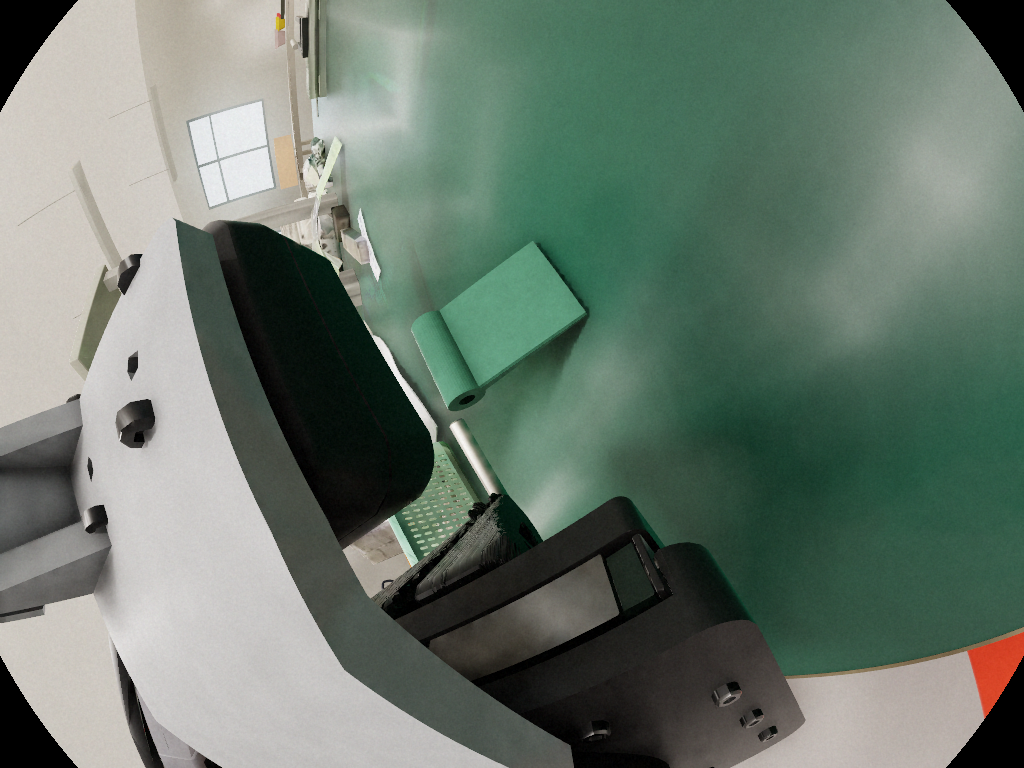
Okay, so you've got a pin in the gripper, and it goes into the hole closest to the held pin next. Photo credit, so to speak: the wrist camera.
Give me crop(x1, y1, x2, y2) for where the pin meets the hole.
crop(400, 360, 520, 480)
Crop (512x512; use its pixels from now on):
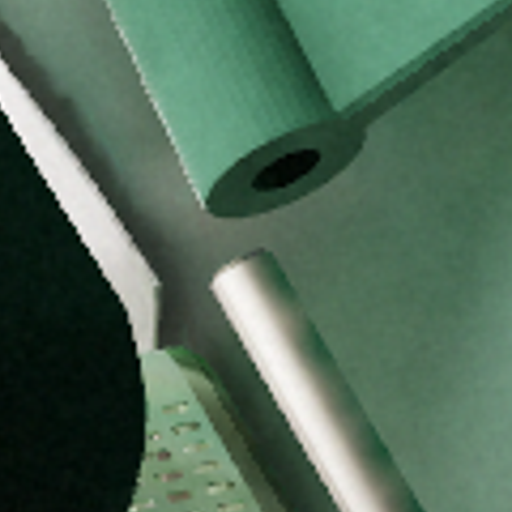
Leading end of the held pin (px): [238, 263]
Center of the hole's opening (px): [286, 170]
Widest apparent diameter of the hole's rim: 75 px
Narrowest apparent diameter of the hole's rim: 28 px
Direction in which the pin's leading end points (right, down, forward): [-0.51, -0.84, 0.16]
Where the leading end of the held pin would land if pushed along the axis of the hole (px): [209, 203]
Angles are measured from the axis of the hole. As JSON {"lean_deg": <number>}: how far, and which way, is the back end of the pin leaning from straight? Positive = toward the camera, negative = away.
{"lean_deg": -10.8}
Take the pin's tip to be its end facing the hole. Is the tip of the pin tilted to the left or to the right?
The tip is tilted to the left.
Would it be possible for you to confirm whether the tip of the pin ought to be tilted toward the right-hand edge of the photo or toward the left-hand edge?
It ought to be tilted toward the right-hand edge.
